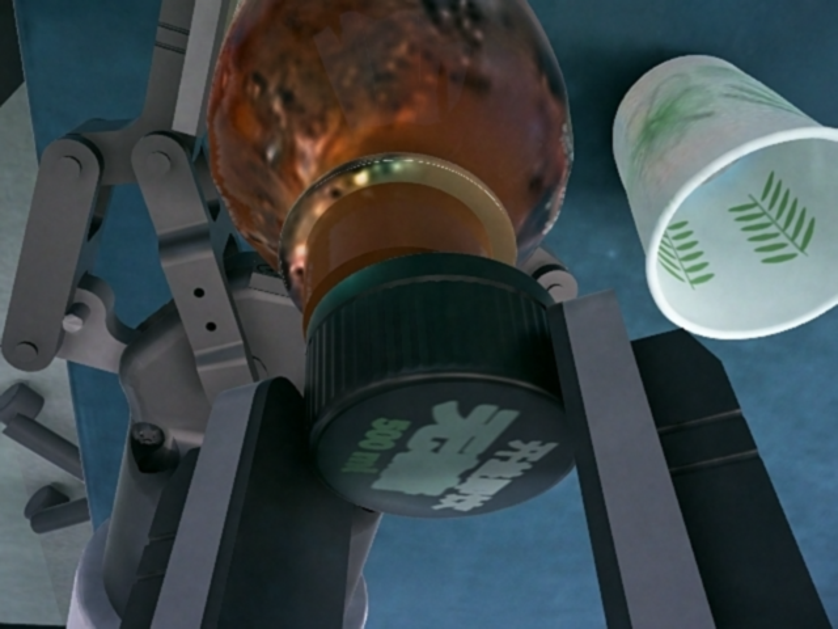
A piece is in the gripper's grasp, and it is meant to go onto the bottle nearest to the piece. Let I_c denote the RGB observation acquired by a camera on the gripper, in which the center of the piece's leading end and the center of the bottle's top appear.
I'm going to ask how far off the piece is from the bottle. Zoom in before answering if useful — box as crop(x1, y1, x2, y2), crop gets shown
crop(260, 100, 720, 560)
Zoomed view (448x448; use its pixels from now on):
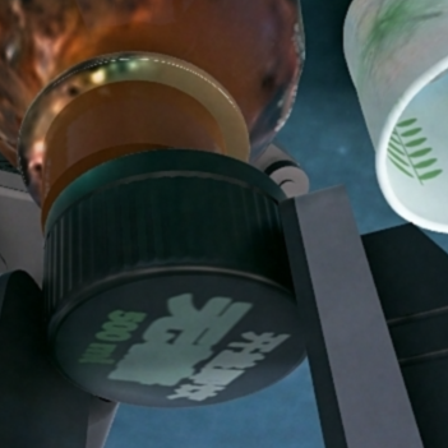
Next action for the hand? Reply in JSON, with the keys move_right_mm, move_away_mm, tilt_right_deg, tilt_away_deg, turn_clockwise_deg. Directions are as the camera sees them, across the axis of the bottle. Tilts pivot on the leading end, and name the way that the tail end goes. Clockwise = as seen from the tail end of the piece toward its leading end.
{"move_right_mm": -3.7, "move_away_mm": 0.5, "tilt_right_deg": 1, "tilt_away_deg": -9, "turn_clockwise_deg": 0}
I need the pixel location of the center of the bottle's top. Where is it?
[139, 225]
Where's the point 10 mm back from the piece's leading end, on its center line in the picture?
[174, 304]
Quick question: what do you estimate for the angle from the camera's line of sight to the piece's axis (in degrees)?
51
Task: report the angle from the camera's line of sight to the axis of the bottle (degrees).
40
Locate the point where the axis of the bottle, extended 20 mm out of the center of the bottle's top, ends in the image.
[143, 347]
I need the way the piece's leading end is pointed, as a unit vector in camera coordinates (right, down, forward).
[-0.03, -0.75, 0.66]
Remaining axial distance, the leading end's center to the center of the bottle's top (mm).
3 mm
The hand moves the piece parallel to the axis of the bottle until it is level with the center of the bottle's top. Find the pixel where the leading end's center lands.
[169, 220]
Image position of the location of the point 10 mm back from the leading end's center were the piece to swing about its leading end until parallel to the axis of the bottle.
[175, 295]
